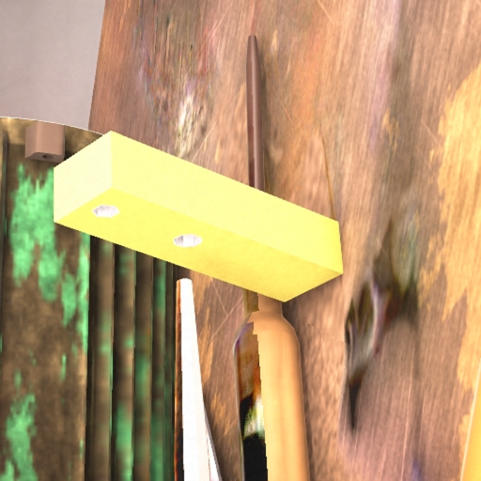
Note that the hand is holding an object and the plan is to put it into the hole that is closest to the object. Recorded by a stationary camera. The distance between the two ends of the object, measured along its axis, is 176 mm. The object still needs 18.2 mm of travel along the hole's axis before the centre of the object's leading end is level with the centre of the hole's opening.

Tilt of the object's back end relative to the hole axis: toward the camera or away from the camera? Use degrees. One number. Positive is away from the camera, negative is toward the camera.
0

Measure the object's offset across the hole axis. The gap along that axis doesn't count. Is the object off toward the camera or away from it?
toward

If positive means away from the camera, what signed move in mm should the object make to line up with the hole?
+2.3 mm

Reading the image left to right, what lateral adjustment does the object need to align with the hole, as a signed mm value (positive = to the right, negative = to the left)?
+1.8 mm

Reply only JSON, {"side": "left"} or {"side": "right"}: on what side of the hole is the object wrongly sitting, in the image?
{"side": "left"}
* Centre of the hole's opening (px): [187, 240]
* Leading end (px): [184, 281]
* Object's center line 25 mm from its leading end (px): [186, 344]
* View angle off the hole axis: 63°
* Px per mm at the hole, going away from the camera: 1.2
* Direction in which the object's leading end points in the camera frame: [-0.05, -0.89, 0.45]
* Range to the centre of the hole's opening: 61.6 cm
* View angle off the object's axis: 65°
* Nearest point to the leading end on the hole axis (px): [189, 284]
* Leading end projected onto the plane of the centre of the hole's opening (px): [182, 238]
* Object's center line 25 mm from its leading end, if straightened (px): [186, 344]
